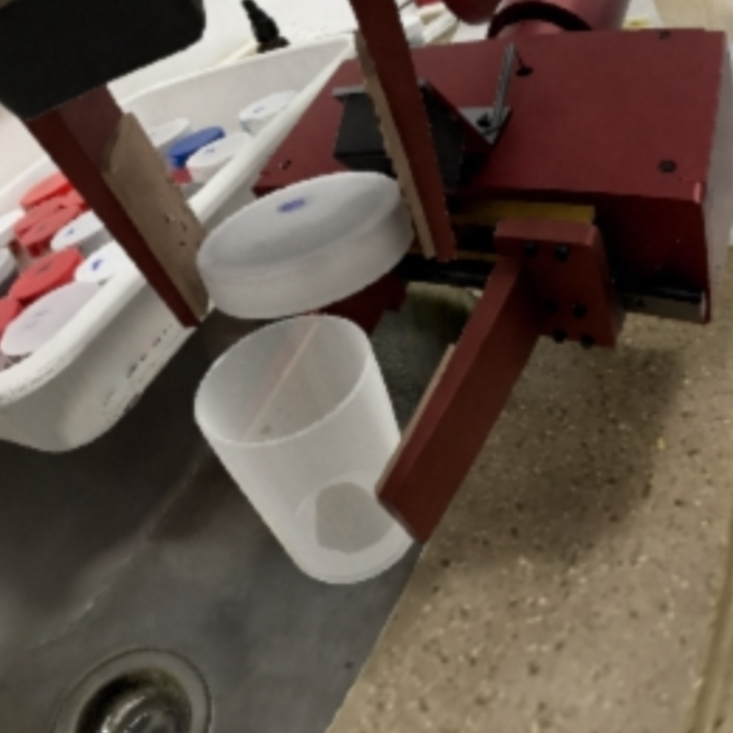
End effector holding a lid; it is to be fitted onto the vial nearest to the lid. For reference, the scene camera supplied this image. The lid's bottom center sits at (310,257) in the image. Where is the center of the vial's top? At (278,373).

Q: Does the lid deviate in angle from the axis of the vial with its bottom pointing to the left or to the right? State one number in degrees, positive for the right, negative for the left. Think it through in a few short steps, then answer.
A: Bottom at (310,257)
10 mm back along its center line: (293,213)
If it were straight, that would be at (292,215)
The difference has a component of 1.5 px to the right
At about 5.09 px/mm, that's 1.5 / 5.09 = 0.3 mm
Its tail end leans asin(0.3 / 10) = 2° that way, so its bottom points to the left
Answer: -2
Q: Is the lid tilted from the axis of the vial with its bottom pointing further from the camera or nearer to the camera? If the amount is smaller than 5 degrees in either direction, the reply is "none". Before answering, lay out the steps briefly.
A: If it were straight, the lid would be seen about 63° from end-on
It's seen about 66° from end-on
Its tail end leans 66 - 63 = 3° further from the camera, so its bottom points nearer to the camera
Answer: none
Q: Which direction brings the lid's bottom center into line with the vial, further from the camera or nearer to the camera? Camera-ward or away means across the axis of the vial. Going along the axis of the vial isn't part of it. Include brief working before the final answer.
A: Bottom at (310,257), vial at (278,373)
Gap along the axis ≈ 18.2 mm
Pushed straight on, it lands at (339,327)
Its miss has a component of 17.9 px further from the camera
Scale that way ≈ 2.69 px/mm
Offset = 17.9 / 2.69 = 6.7 mm
Answer: Nearer
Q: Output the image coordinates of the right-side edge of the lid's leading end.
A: (408,217)
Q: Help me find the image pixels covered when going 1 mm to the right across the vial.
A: 4.8
